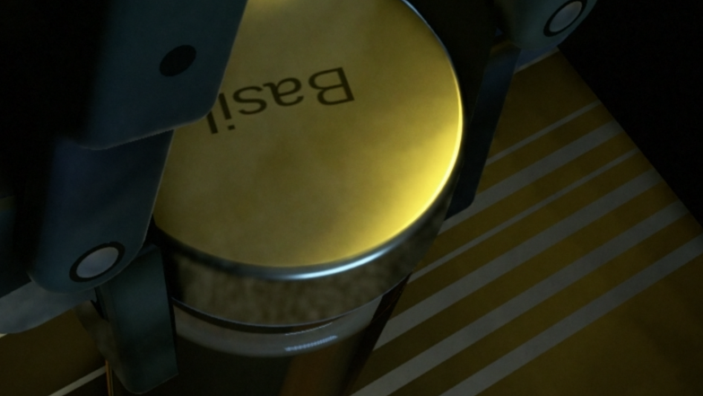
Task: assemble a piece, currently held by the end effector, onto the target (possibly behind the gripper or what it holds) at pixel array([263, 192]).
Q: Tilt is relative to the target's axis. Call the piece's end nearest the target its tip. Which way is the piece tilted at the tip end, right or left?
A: Right
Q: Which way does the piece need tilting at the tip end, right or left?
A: Left
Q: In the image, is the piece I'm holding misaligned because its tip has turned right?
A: Yes
